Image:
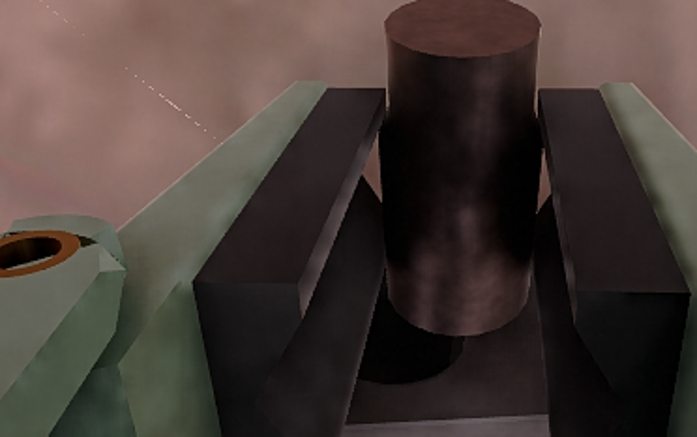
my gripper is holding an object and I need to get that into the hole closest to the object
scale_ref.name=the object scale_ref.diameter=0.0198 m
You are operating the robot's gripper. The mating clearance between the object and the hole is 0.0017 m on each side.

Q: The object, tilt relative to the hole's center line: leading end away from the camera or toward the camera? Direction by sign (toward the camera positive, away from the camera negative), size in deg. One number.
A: +3
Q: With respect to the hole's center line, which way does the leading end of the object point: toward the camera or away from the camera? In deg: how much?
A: toward, 3 deg
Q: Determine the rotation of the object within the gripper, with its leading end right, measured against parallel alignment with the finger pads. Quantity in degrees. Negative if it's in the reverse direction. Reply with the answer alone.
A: -1
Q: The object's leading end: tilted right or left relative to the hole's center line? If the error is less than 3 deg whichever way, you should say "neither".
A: right
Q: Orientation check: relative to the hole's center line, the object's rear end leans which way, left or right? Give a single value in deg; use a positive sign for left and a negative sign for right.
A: +4
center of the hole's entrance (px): (392, 321)
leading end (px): (457, 285)
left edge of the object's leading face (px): (387, 283)
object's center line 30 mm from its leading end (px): (461, 90)
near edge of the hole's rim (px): (385, 384)
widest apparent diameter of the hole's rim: 157 px
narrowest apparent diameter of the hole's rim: 117 px
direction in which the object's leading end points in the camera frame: [0.00, 0.77, 0.64]
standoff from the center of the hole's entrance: 9 mm
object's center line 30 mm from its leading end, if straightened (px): (479, 98)
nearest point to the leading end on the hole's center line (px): (394, 278)
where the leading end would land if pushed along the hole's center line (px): (452, 328)
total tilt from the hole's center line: 5 deg
